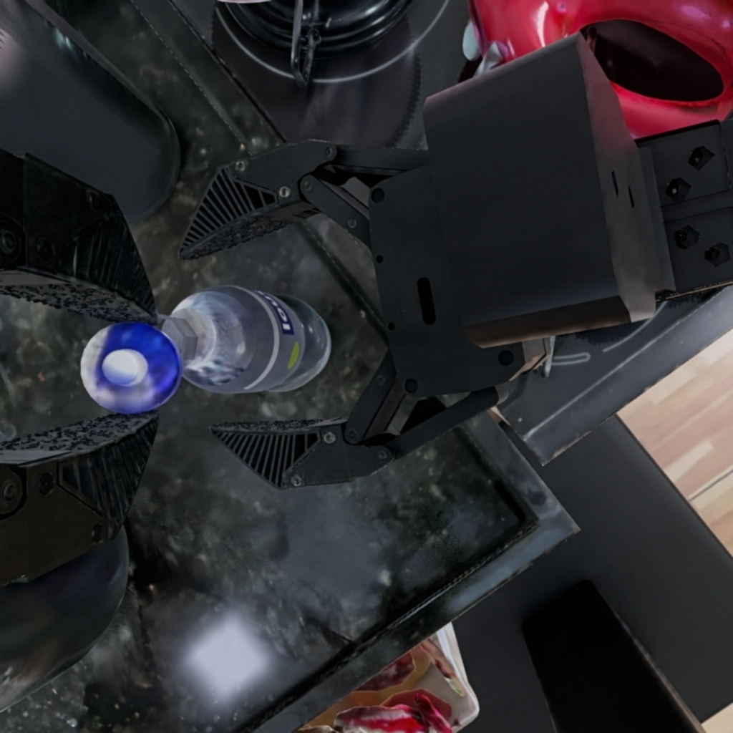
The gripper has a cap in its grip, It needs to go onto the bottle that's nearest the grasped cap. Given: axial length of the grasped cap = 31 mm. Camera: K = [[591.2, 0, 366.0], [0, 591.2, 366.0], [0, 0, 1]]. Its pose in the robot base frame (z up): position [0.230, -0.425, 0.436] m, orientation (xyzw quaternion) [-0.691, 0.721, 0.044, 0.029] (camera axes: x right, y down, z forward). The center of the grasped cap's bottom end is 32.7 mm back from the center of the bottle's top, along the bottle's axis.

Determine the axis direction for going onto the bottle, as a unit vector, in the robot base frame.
[0.00, 0.00, -1.00]

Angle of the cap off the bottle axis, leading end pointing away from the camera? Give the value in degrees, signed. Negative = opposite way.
18

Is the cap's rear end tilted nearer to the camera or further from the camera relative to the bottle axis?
nearer

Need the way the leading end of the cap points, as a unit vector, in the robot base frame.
[-0.02, 0.31, -0.95]

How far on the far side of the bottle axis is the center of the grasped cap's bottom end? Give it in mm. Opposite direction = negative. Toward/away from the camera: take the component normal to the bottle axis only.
-8.1

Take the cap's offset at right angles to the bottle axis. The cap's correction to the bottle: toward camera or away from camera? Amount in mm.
Away from camera, 8.1 mm.

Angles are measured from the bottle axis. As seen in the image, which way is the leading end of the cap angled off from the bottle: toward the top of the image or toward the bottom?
bottom

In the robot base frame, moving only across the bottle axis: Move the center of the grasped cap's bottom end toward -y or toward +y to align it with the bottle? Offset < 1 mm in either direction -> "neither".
+y

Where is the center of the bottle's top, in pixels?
[157, 343]

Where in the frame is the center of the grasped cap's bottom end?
[137, 368]

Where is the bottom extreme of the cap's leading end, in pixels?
[138, 411]

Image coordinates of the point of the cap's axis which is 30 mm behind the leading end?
[120, 367]

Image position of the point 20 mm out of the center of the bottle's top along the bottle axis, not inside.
[133, 342]

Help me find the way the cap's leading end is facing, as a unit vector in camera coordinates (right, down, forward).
[-0.21, 0.01, 0.98]

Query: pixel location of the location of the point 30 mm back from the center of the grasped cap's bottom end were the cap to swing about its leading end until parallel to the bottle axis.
[87, 370]
